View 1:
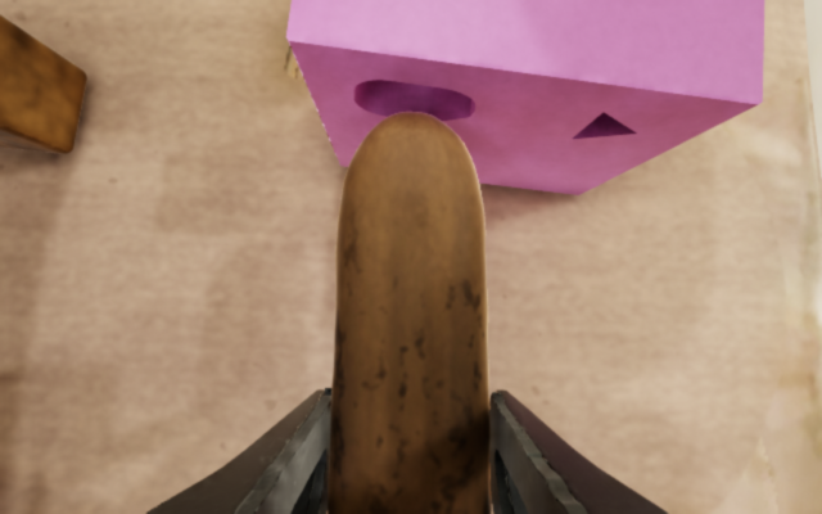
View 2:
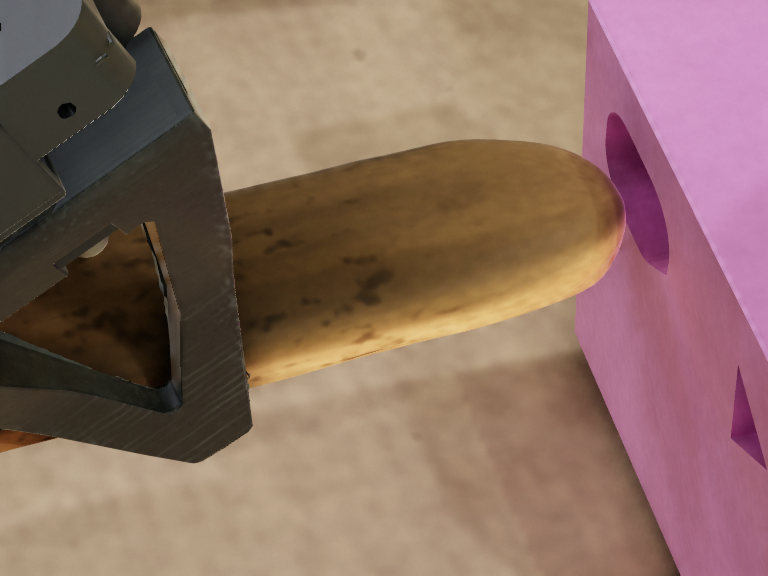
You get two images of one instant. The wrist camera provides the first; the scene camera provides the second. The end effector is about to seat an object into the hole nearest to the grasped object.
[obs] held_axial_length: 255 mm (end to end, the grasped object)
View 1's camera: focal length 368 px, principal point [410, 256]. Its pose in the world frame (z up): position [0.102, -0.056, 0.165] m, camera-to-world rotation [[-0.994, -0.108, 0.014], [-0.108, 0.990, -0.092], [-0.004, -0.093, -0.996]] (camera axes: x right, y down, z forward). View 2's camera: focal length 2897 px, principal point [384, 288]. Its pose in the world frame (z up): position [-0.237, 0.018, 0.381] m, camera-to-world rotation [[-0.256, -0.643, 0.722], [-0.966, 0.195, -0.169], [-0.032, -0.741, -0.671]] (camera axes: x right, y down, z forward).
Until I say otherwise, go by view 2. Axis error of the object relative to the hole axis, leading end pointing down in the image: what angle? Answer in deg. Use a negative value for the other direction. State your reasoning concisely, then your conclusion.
Leading end at [619, 201]
50 mm back along its center line: [333, 272]
If it were straight, that would be at [325, 259]
The difference has a component of 14.5 px down in the image
At about 6.2 px/mm, that's 14.5 / 6.2 = 2.3 mm
Its back end leans asin(2.3 / 50) = 3° that way, so its leading end points up in the image
Answer: -3
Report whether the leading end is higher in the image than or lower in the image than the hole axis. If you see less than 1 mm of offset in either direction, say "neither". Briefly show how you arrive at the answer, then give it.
Leading end at [619, 201], hole at [636, 197]
Gap along the axis ≈ 3.0 mm
Pushed straight in, it lands at [636, 197]
Its miss has a component of 0.2 px down in the image
Scale that way ≈ 6.06 px/mm
Offset = 0.2 / 6.06 = 0.0 mm
Answer: neither
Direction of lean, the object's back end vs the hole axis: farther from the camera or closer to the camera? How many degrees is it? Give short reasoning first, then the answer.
Leading end at [619, 201]
50 mm back along its center line: [333, 272]
If it were straight, that would be at [325, 259]
The difference has a component of 4.2 px closer to the camera
At about 0.94 px/mm, that's 4.2 / 0.94 = 4.5 mm
Its back end leans asin(4.5 / 50) = 5° that way, so its leading end points farther from the camera
Answer: Closer, 5 deg
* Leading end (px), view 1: [413, 115]
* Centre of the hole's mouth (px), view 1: [414, 104]
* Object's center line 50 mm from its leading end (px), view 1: [410, 302]
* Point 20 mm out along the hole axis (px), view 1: [406, 176]
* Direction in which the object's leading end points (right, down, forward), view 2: [0.94, -0.24, 0.26]
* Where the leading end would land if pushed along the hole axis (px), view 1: [414, 104]
